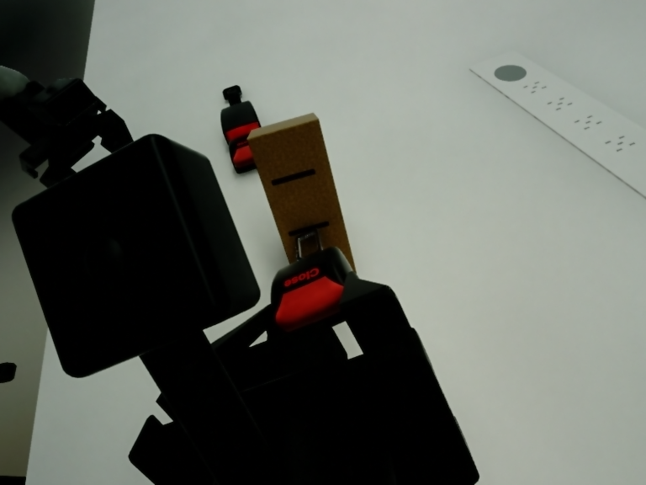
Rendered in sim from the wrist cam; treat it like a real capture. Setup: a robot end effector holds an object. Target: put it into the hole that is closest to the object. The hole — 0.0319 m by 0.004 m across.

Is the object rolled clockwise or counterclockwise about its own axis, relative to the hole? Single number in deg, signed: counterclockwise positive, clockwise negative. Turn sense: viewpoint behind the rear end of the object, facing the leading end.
+12
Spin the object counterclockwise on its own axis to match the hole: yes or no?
No
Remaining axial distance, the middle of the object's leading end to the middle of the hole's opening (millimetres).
2.6 mm
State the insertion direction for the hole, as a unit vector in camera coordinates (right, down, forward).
[-0.11, -0.43, 0.90]
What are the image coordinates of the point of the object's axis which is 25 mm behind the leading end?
(309, 252)
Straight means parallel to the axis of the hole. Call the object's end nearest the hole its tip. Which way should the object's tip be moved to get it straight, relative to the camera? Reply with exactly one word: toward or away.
away
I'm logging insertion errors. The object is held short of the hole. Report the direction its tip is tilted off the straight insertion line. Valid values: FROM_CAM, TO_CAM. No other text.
TO_CAM
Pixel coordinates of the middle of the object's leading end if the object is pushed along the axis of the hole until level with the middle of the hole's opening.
(306, 231)
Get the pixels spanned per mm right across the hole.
1.3
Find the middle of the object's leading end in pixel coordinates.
(306, 232)
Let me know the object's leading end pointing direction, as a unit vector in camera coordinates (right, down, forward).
[-0.12, -0.58, 0.80]
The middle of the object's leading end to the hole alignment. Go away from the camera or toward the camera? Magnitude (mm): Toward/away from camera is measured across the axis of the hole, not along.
1.8 mm toward
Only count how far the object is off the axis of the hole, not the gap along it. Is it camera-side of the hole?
No.
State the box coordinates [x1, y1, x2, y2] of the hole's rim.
[288, 221, 329, 236]
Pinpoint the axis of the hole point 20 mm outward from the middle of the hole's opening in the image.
(310, 239)
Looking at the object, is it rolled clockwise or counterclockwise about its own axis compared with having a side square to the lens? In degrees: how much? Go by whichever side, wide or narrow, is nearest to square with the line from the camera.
20 degrees counterclockwise
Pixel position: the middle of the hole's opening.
(308, 228)
